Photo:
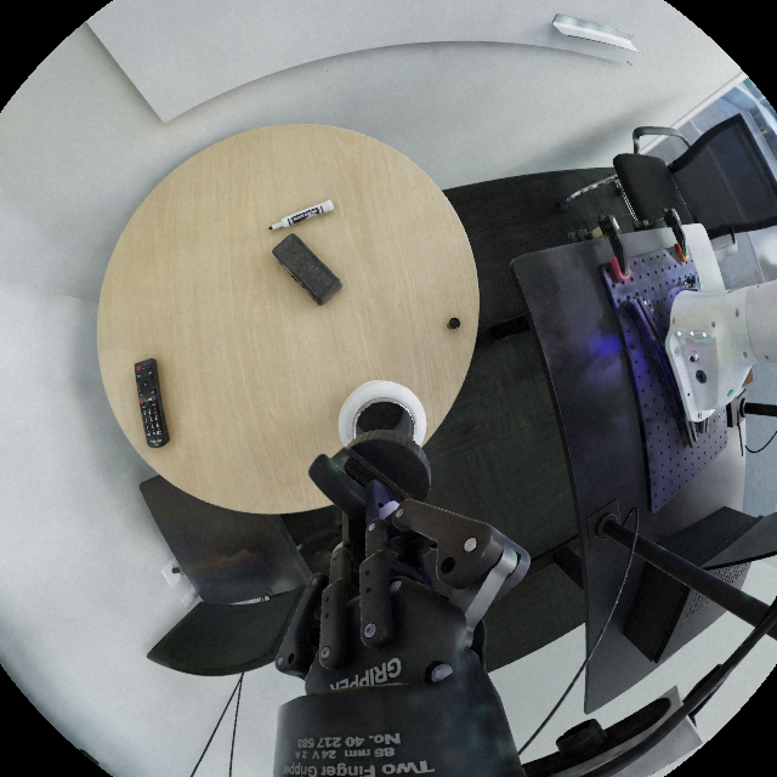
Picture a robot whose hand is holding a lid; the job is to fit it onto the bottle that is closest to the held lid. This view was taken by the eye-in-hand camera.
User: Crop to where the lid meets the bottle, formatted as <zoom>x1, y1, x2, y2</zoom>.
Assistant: <zoom>290, 350, 490, 550</zoom>
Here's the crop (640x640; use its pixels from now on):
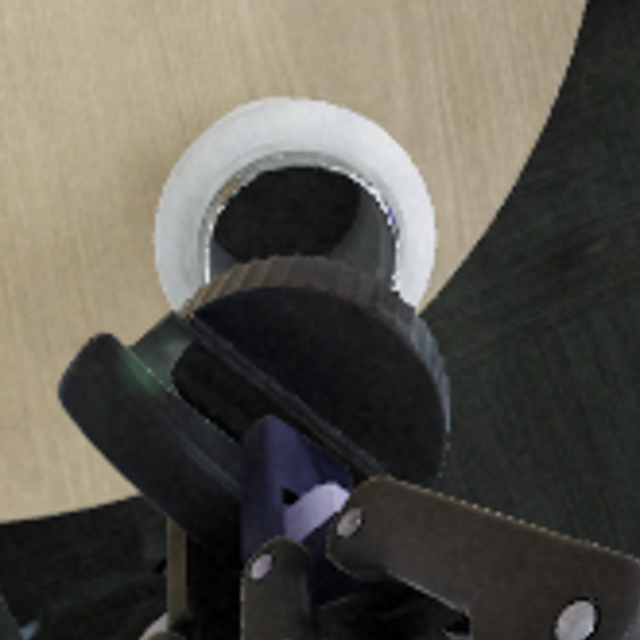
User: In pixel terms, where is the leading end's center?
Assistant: x=300, y=392
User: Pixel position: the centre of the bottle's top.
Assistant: x=301, y=259
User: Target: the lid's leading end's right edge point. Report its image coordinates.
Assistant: x=448, y=398
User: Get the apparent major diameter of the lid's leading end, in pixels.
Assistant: 293
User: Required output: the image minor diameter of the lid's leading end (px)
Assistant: 259
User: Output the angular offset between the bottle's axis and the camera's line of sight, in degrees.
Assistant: 9
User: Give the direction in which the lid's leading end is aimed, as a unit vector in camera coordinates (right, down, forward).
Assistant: [0.10, -0.19, 0.98]
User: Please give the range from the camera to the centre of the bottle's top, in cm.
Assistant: 30.1 cm
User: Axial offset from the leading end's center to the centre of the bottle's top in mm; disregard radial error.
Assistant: Can't tell exactly from nearly end-on: roughly 36 to 67 mm. A side view would settle it.
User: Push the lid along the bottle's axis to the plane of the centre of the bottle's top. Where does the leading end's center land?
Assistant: x=289, y=335
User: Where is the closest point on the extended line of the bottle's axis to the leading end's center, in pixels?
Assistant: x=315, y=298
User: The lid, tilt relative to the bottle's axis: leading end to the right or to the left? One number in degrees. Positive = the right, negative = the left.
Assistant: 9
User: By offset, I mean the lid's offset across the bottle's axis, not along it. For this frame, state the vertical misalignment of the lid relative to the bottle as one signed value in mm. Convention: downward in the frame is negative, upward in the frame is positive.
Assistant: -22 mm
